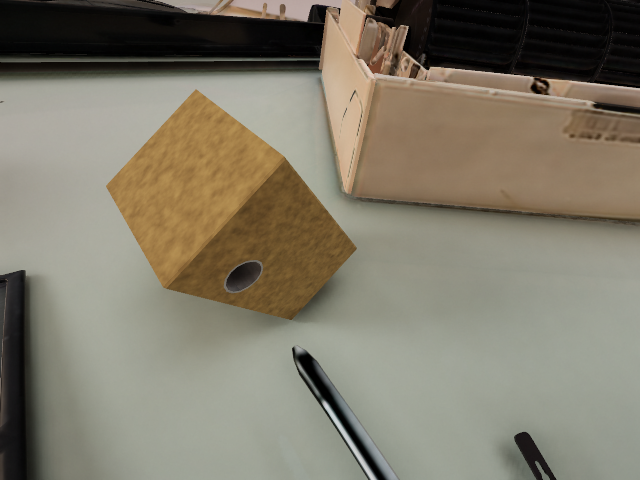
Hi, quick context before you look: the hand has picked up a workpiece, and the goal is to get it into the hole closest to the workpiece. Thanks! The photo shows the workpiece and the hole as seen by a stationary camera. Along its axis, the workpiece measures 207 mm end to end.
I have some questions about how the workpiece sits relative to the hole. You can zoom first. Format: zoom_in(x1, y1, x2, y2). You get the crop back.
zoom_in(170, 220, 380, 430)
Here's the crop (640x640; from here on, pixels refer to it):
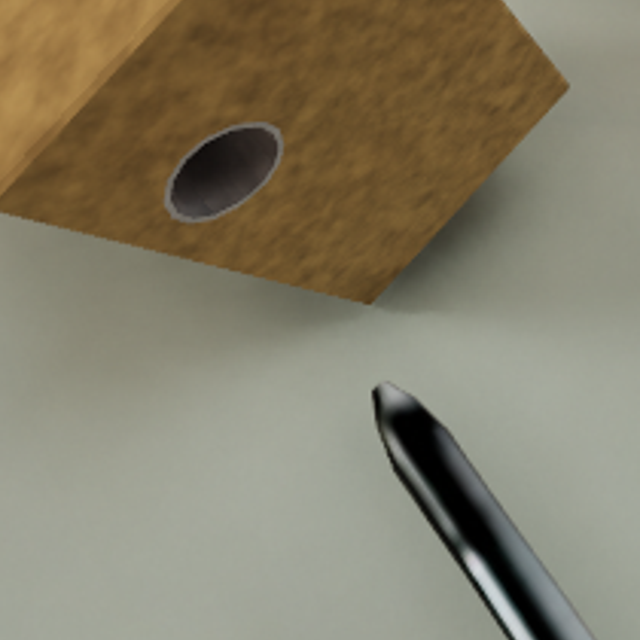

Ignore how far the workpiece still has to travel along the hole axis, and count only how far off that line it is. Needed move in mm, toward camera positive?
3 mm

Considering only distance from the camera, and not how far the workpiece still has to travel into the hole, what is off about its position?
It is too far from the camera

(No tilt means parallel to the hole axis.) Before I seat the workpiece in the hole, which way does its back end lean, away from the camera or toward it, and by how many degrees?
Toward the camera, by 4 degrees.

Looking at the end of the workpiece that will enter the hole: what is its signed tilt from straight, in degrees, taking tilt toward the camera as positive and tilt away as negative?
-4°

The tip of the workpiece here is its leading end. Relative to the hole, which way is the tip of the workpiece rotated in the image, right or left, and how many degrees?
Right, 5 degrees

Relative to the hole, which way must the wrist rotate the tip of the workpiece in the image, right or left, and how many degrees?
Left, 5 degrees
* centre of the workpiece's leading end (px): (379, 386)
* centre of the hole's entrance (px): (226, 172)
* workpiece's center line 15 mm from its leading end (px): (488, 557)
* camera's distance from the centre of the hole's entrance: 8.5 cm
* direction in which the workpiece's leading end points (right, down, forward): [-0.56, -0.59, 0.58]
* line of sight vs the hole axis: 55°
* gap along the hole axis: 23 mm
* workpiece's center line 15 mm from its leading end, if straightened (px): (504, 546)
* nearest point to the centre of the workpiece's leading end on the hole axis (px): (381, 366)
